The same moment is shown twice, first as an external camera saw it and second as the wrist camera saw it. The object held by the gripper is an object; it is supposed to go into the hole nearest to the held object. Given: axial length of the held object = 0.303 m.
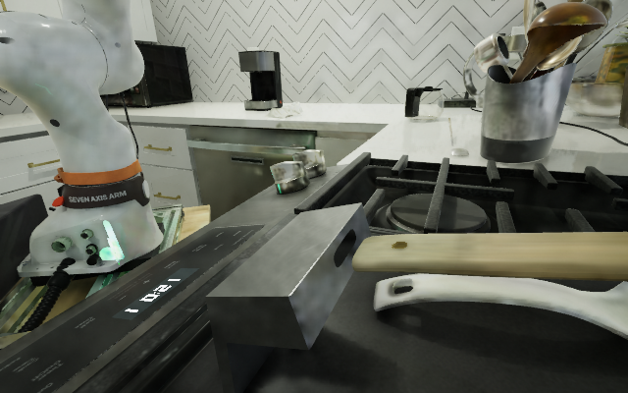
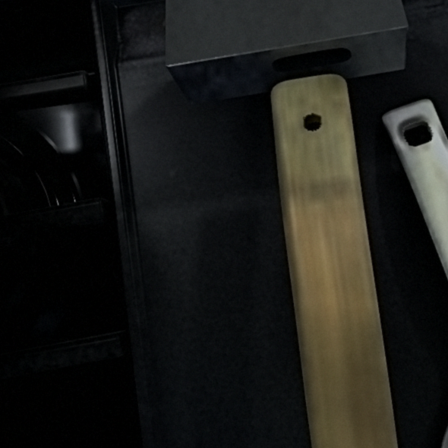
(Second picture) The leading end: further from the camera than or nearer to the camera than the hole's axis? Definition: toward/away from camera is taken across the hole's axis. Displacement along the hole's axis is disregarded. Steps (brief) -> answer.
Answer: The second picture: leading end at (307, 81), hole at (311, 60)
The first picture: leading end at (359, 252), hole at (345, 246)
Let g be the gap along the axis, d the offset away from the second picture's camera, and s the offset to the right in the second picture
s ≈ -2.5 mm
In the second picture it looks 6.8 mm out along the axis: 0.75 g + 0.66 d + 0.01 s = 6.8
In the first picture it looks 3.2 mm across the axis (down is positive): 0.91 d - 0.42 s = 3.2
Solving: g = 7.0 mm, d = 2.4 mm
So: Further

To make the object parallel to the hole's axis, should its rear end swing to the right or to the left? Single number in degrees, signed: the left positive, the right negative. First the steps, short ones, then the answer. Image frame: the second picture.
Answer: Leading end at (307, 81)
50 mm back along its center line: (326, 217)
If it were straight, that would be at (328, 213)
The difference has a component of 2.2 px to the left
At about 3.29 px/mm, that's 2.2 / 3.29 = 0.7 mm
Its rear end leans asin(0.7 / 50) = 1° that way, so its leading end points to the right
So: -1

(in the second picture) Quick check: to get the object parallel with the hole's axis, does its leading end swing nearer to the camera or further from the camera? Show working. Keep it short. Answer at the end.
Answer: If it were straight, the object would be seen about 51° from end-on
It's seen about 55° from end-on
Its rear end leans 55 - 51 = 4° further from the camera, so its leading end points nearer to the camera
So: Further
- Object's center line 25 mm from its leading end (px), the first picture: (418, 252)
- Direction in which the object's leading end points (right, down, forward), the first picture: [-0.87, 0.09, 0.49]
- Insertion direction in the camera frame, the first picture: [-0.86, 0.16, 0.49]
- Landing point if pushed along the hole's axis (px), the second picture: (305, 65)
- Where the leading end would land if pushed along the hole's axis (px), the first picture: (345, 254)

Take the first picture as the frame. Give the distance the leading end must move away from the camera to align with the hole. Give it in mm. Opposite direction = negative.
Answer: 1.2

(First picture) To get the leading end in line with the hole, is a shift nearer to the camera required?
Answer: No

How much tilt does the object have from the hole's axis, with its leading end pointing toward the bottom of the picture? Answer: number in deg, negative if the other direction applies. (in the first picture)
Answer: -4

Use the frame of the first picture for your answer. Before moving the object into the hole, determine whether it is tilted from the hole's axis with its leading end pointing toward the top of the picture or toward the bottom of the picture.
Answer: Up
